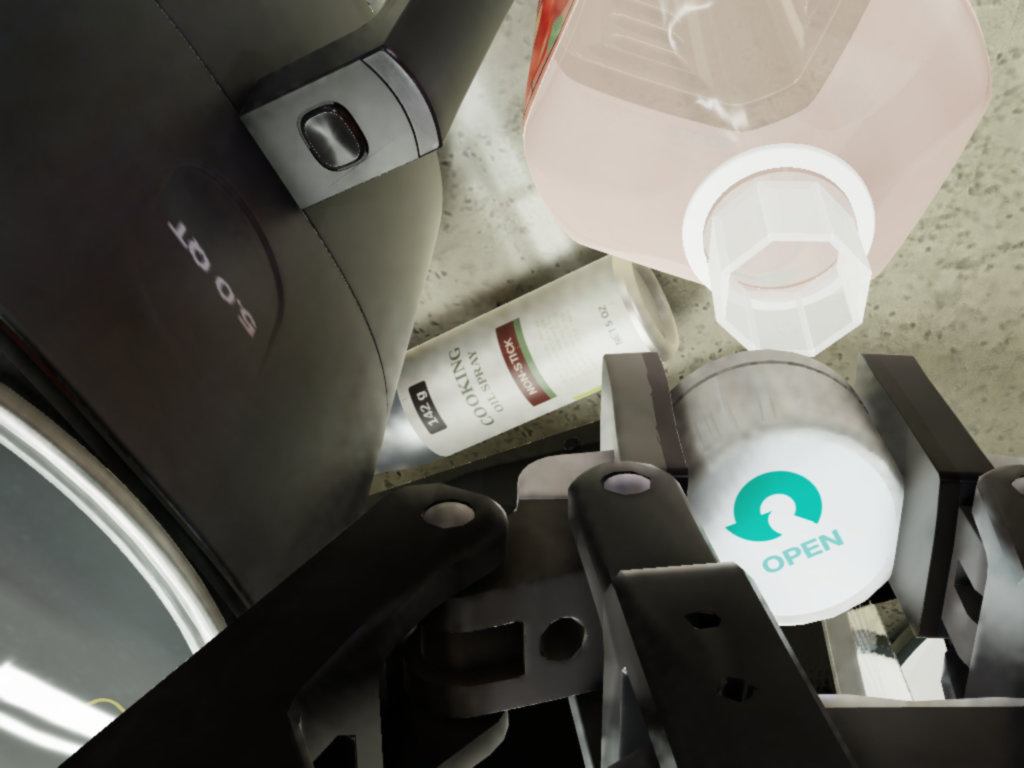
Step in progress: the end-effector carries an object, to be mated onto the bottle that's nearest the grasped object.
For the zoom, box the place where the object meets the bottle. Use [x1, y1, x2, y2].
[440, 60, 1020, 640]
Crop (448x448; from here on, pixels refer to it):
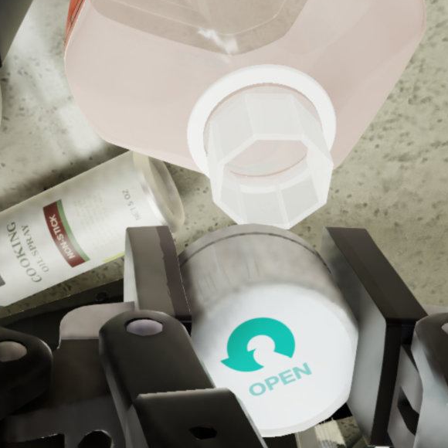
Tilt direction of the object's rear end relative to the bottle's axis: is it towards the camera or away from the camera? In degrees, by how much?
11.7 deg towards
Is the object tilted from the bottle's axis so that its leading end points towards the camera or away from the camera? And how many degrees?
11.7 deg away
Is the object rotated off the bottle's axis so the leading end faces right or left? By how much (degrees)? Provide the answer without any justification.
4.5 deg left
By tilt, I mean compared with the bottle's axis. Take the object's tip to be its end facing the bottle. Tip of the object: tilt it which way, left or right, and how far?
4.5° to the right
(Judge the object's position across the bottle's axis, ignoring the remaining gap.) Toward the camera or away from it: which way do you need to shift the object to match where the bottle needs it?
Toward
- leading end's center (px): (245, 303)
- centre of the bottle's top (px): (272, 183)
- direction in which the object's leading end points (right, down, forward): [0.03, -0.42, 0.91]
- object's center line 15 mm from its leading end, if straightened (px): (255, 361)
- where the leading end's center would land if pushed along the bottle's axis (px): (226, 197)
